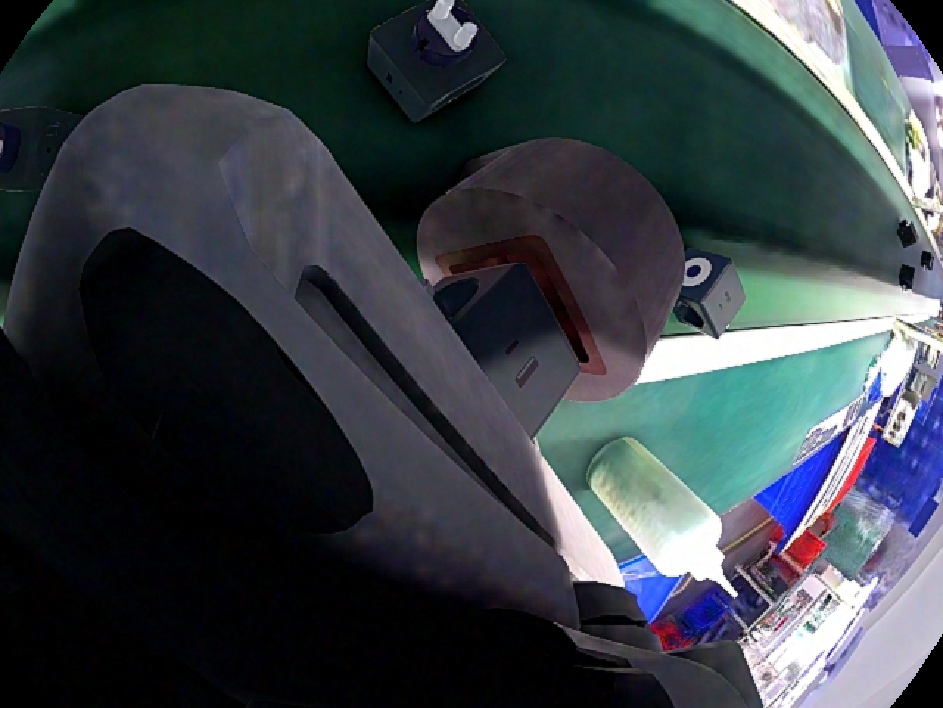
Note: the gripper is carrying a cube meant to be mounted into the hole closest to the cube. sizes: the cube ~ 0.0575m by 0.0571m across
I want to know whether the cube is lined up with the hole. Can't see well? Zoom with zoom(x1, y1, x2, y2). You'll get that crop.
zoom(380, 200, 640, 460)
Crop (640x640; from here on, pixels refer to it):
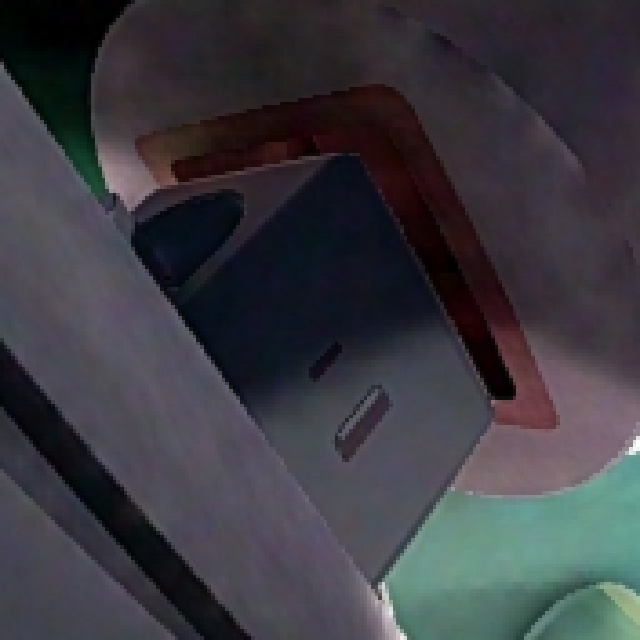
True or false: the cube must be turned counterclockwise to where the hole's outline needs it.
False
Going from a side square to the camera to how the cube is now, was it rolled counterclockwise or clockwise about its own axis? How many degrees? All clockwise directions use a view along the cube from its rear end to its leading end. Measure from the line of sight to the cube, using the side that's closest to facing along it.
Clockwise, 29.6 degrees
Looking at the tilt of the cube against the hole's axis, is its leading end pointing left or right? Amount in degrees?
Right, 0.8 degrees
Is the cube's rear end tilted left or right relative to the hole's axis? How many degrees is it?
Left, 0.8 degrees
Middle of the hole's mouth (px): (337, 275)
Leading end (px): (326, 289)
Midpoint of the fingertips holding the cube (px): (218, 420)
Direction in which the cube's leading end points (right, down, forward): [0.61, -0.67, 0.41]
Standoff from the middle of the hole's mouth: 2.4 mm
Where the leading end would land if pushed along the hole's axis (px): (334, 280)
